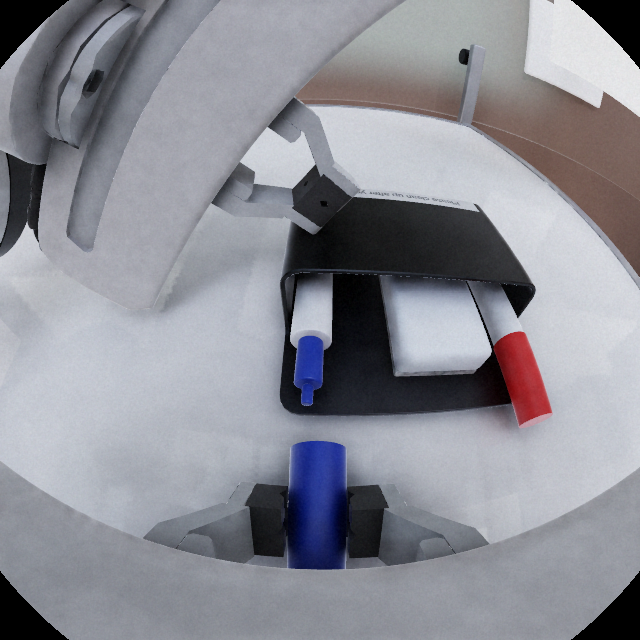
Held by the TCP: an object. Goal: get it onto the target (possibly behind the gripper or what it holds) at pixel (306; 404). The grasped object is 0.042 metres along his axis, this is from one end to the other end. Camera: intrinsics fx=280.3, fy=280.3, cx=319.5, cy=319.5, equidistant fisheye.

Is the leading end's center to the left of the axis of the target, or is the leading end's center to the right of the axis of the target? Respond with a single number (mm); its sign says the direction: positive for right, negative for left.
4.6
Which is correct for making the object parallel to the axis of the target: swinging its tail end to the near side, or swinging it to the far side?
Far side
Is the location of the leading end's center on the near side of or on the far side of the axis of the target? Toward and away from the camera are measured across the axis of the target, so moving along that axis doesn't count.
Near side
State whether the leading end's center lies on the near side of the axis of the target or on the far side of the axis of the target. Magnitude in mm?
2.1 mm to the near side
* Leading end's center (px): (318, 450)
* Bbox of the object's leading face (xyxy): [290, 440, 346, 458]
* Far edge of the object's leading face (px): (317, 458)
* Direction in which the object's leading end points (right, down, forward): [0.01, -0.70, 0.71]
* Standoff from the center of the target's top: 17.6 mm
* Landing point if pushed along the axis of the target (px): (319, 402)
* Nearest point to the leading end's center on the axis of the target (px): (304, 451)
